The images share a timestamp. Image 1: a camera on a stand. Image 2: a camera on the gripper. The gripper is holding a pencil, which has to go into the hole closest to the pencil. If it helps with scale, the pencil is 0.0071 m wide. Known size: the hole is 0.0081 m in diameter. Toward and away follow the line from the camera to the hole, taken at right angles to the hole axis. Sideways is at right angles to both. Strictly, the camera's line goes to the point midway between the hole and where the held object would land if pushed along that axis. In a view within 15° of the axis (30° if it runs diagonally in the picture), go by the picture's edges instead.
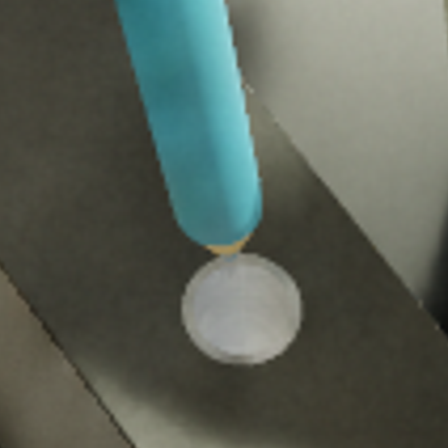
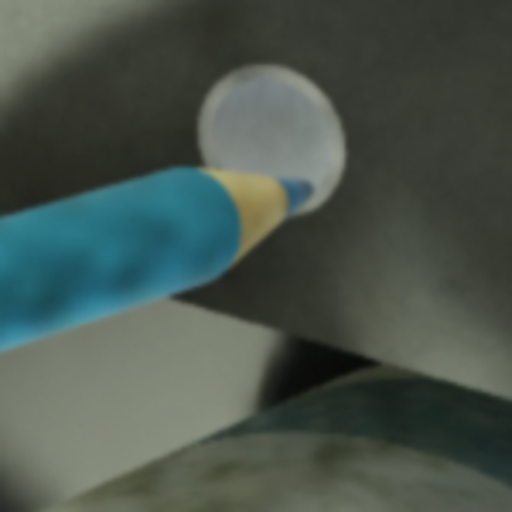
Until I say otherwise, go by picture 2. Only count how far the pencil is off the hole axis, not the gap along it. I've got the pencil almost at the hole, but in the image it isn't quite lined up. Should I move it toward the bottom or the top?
top

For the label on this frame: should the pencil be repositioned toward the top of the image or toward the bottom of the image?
Top

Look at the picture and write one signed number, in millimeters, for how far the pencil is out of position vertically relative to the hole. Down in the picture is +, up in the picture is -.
+4 mm

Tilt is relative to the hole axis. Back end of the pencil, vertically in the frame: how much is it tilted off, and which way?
8°, up

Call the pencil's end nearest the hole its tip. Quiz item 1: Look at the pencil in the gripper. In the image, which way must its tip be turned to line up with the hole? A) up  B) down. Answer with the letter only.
A

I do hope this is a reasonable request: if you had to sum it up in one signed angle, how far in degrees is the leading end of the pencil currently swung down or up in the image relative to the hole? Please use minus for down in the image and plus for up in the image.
-8°

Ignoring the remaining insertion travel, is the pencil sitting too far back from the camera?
No.
